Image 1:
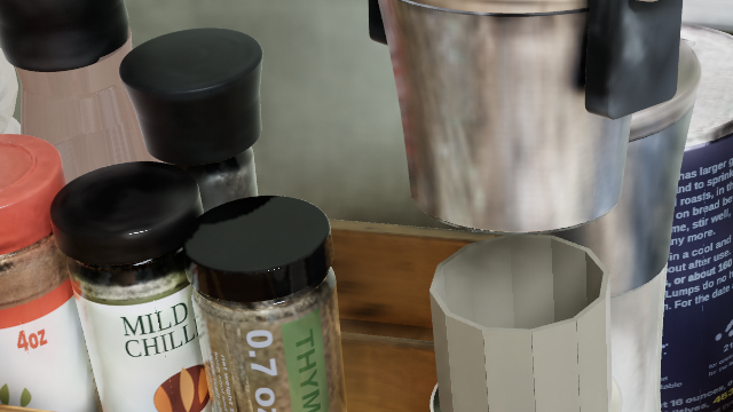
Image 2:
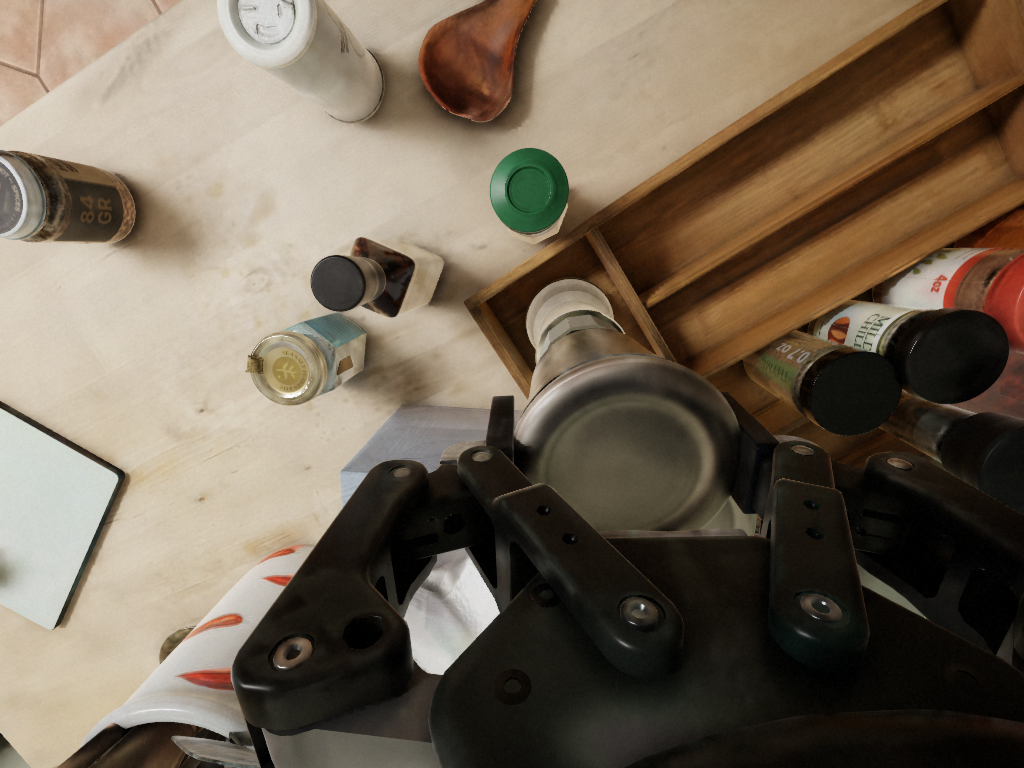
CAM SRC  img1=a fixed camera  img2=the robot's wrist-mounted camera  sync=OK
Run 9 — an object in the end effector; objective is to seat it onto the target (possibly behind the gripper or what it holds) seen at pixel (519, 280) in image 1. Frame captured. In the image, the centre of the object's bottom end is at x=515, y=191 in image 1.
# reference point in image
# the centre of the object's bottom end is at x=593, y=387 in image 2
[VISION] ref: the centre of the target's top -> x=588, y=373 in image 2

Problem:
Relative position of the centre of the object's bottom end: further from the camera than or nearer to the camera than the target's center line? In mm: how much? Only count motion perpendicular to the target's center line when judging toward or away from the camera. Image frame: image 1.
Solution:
0.4 mm nearer
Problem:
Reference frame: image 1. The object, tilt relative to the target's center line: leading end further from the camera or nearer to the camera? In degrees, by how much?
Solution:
7° nearer
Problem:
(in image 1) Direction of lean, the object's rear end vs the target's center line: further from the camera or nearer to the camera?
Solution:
Further
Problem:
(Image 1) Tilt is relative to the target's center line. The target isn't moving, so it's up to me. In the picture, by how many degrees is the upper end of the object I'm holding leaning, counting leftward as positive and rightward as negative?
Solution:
-3°
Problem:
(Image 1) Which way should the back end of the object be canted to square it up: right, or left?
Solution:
It should be canted left.
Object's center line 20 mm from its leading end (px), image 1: x=515, y=110
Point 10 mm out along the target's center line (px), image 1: x=517, y=245
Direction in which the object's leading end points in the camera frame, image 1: [0.03, 0.92, 0.40]
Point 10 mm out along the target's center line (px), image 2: x=590, y=378
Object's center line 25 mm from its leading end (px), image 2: x=604, y=415
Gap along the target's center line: 25.0 mm
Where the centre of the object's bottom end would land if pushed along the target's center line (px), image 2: x=587, y=372
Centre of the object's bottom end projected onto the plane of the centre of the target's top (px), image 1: x=520, y=281
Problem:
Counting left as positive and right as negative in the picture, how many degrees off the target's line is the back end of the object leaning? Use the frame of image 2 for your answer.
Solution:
-3°
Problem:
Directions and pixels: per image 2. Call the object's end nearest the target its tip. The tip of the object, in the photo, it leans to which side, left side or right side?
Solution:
left
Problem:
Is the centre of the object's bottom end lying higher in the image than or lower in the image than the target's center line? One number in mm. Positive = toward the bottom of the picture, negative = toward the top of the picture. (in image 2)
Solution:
-0.1
